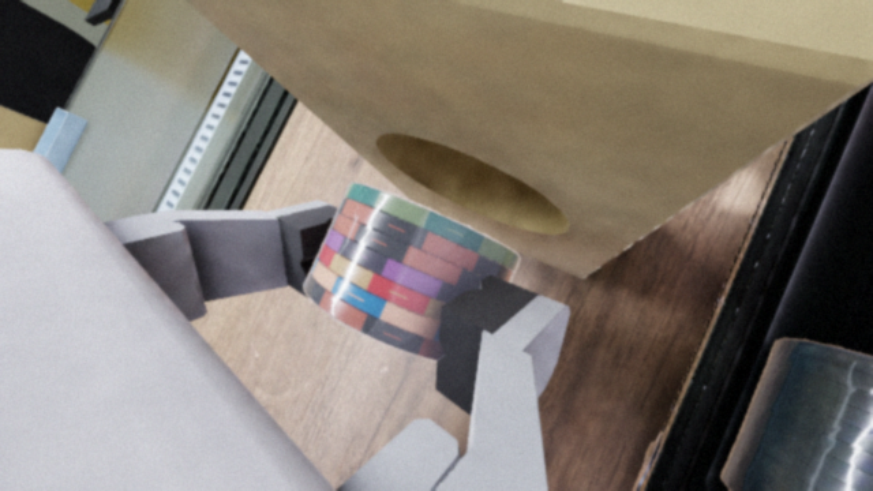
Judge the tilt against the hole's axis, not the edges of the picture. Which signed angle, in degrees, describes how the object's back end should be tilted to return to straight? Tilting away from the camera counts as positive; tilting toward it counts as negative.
-2°

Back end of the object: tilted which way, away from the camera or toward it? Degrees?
Away from the camera, 2°

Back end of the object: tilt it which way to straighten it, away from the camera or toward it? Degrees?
Toward the camera, 2°

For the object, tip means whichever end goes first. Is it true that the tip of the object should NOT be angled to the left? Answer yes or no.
yes

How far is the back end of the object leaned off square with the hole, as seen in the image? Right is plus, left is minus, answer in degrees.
2°

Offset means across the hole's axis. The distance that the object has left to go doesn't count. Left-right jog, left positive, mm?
-3.8 mm

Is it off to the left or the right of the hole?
left

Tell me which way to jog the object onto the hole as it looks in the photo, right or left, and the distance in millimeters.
Right, 3.8 millimeters

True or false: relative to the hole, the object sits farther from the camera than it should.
True

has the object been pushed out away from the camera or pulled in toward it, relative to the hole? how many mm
pushed out away from the camera, 6.8 mm
